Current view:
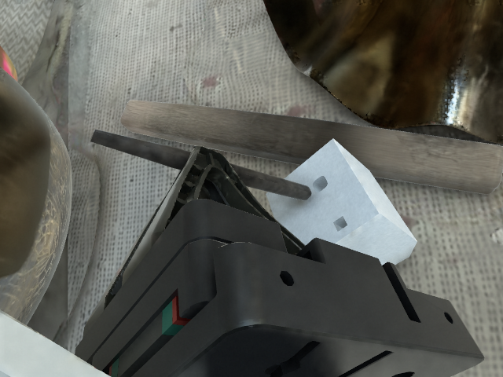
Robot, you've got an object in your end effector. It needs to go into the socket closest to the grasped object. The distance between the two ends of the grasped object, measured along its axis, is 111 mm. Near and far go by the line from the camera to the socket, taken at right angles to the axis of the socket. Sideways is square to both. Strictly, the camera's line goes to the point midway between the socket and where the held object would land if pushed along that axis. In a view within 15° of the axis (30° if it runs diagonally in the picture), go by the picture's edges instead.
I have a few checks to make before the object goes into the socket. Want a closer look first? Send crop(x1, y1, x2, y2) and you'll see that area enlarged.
crop(270, 140, 370, 240)
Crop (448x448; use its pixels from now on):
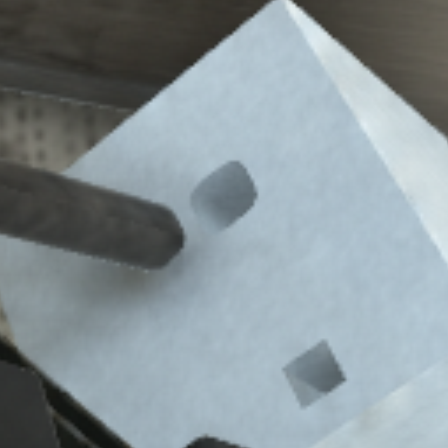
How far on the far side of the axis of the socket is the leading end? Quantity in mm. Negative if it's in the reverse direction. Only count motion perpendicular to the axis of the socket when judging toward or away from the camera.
0.7
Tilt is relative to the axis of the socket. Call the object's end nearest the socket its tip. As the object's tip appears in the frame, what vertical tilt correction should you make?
Tip tilted down
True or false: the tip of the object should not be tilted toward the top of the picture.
True
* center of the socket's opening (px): [222, 197]
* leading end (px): [164, 240]
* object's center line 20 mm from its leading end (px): [46, 208]
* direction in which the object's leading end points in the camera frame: [0.76, 0.19, 0.62]
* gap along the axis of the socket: 3.3 mm
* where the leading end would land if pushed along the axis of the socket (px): [179, 250]
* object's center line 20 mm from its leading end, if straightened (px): [61, 174]
